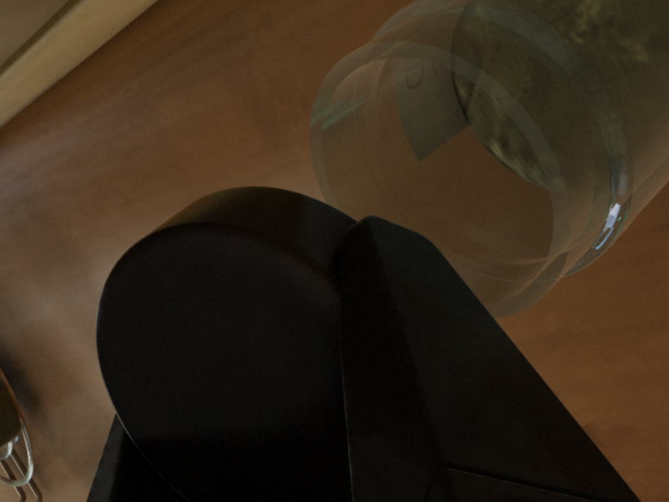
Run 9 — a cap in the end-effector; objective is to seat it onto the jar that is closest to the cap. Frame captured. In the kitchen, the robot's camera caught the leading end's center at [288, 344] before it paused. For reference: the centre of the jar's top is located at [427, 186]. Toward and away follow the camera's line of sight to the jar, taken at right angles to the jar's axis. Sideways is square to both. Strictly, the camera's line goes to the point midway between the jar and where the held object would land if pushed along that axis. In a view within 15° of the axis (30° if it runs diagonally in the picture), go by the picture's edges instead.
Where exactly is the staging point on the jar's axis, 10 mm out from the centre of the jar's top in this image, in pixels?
[379, 224]
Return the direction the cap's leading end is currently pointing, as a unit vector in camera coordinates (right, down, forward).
[0.46, -0.35, 0.82]
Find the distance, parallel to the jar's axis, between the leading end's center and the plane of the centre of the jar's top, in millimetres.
17 mm
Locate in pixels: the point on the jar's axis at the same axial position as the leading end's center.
[343, 252]
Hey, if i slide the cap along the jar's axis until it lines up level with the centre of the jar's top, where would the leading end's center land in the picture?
[367, 278]
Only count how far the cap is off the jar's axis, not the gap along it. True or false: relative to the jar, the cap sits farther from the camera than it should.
True
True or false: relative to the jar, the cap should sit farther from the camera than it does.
False
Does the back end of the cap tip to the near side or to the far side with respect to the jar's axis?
near side
